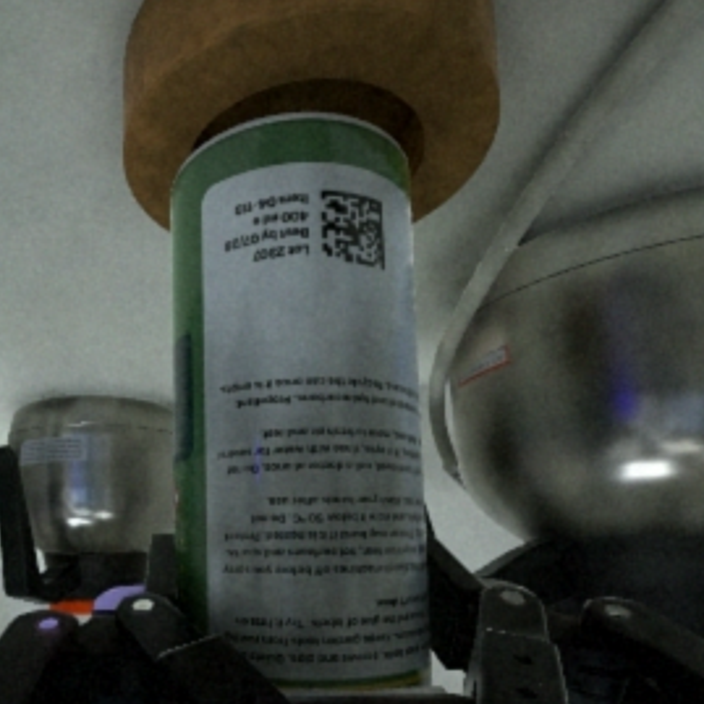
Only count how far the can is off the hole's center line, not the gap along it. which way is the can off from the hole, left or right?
left
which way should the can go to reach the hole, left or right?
right
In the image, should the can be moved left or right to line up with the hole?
Right
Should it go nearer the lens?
No
